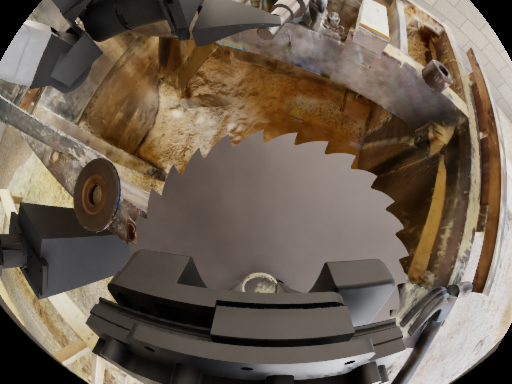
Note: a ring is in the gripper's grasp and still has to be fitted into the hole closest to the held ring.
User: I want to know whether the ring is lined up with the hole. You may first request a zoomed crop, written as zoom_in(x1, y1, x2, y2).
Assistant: zoom_in(210, 240, 310, 340)
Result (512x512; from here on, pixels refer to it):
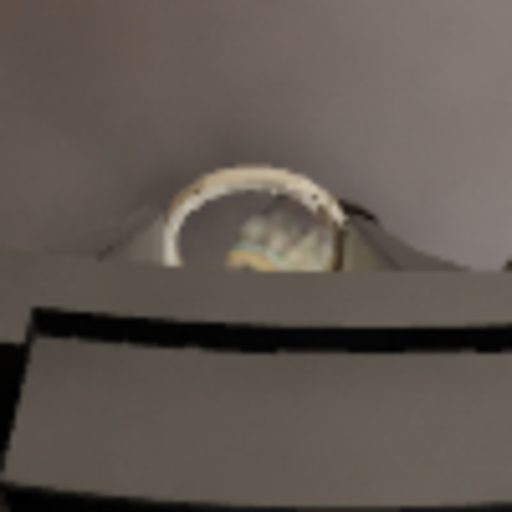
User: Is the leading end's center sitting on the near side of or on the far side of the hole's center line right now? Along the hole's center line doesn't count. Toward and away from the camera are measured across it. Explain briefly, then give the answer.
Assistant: Leading end at (254, 241), hole at (312, 272)
Gap along the axis ≈ 16.0 mm
Pushed straight in, it lands at (255, 210)
Its miss has a component of 65.6 px to the near side
Scale that way ≈ 5.1 px/mm
Offset = 65.6 / 5.1 = 12.9 mm
=> Near side
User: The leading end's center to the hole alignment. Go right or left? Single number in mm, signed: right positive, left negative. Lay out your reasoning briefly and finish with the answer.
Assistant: Leading end at (254, 241), hole at (312, 272)
Gap along the axis ≈ 16.0 mm
Pushed straight in, it lands at (255, 210)
Its miss has a component of 53.2 px left
Scale that way ≈ 5.66 px/mm
Offset = 53.2 / 5.66 = 9.4 mm
=> 9.4
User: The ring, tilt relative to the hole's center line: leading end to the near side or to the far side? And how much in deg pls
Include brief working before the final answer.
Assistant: If it were straight, the ring would be seen about 20° from end-on
It's seen about 39° from end-on
Its back end leans 39 - 20 = 19° to the far side, so its leading end points to the near side
=> Near side, 19°
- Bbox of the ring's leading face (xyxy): [160, 166, 349, 307]
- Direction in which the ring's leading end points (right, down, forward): [0.05, -0.20, 0.98]
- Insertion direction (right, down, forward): [0.03, 0.13, 0.99]
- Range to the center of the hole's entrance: 18.9 cm
